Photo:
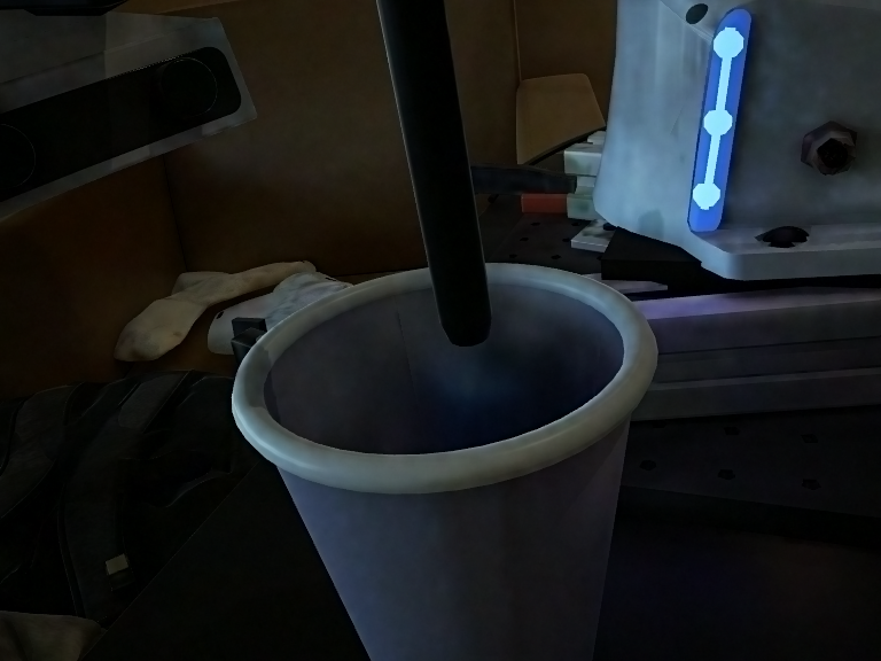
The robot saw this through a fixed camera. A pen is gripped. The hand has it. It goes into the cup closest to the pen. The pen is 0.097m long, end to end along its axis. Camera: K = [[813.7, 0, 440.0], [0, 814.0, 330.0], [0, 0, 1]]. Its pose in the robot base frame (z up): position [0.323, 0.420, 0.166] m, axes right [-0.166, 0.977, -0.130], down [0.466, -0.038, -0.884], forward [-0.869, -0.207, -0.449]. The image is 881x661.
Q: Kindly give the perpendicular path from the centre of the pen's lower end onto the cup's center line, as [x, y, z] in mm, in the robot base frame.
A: [-3.4, -7.2, 0.0]
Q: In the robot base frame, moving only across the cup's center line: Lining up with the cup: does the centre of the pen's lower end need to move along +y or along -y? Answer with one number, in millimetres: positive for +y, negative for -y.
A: -7.2
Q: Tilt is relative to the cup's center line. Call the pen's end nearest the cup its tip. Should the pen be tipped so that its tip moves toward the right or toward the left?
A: Its tip should move toward the left.
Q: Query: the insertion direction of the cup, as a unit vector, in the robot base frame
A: [0.00, 0.00, -1.00]
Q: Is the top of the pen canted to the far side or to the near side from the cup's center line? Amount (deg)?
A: Near side, 6°
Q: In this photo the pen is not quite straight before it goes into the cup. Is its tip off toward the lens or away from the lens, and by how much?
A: Away from the lens, 6°
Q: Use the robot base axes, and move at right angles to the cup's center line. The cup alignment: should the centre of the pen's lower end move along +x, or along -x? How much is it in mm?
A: -x, 3.4 mm
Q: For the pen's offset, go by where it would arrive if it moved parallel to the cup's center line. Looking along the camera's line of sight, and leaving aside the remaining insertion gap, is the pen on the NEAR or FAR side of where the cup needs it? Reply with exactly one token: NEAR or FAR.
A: NEAR
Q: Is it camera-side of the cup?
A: Yes.
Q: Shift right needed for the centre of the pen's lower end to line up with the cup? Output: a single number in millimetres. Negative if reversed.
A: -6.3
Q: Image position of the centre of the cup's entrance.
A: (439, 341)
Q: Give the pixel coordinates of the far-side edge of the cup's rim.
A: (432, 270)
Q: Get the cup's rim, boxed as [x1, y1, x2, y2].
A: [253, 266, 629, 451]
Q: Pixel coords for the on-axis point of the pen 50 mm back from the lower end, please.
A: (427, 93)
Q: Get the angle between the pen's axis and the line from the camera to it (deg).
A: 57°
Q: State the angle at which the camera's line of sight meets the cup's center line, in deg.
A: 63°
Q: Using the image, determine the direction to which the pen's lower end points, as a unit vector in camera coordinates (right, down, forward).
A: [0.16, 0.83, 0.54]
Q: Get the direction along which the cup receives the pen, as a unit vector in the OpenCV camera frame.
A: [0.13, 0.88, 0.45]
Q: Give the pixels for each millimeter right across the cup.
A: 4.7
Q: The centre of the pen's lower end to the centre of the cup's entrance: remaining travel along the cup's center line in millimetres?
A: 3.2 mm
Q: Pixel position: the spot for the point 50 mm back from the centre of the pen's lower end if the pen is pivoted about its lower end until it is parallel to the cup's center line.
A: (436, 84)
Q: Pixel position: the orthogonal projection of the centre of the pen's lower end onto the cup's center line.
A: (437, 327)
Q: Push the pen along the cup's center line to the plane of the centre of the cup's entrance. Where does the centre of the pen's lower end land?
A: (470, 348)
